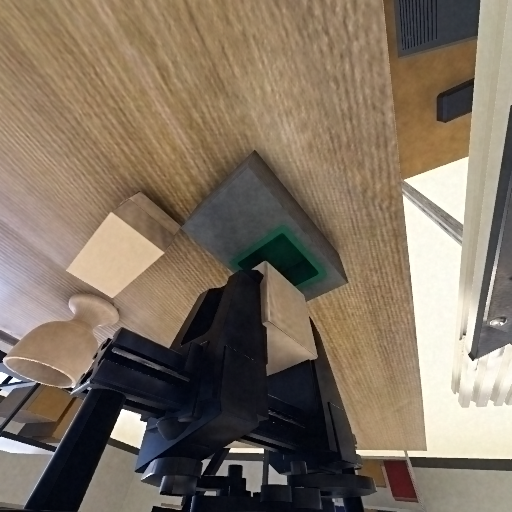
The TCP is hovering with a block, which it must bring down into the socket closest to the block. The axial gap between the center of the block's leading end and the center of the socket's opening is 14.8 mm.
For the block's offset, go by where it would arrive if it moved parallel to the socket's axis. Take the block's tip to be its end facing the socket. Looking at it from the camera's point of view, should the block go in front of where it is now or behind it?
front
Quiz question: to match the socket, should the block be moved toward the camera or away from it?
Toward it
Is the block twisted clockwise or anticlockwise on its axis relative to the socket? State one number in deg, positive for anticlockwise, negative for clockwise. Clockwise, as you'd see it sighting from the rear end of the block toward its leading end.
-0.4
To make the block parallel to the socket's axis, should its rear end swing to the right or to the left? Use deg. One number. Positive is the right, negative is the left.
-5.0
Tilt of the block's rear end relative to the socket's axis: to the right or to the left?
Right
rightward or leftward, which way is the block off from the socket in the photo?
leftward
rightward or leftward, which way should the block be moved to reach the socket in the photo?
rightward
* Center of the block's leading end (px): (262,293)
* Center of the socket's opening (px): (277,268)
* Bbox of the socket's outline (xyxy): [236, 232, 320, 296]
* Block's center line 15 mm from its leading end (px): (262,319)
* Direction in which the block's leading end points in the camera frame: [0.01, -0.61, 0.79]
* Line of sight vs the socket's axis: 40.8 degrees
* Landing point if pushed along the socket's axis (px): (264,272)
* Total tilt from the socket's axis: 5.0 degrees
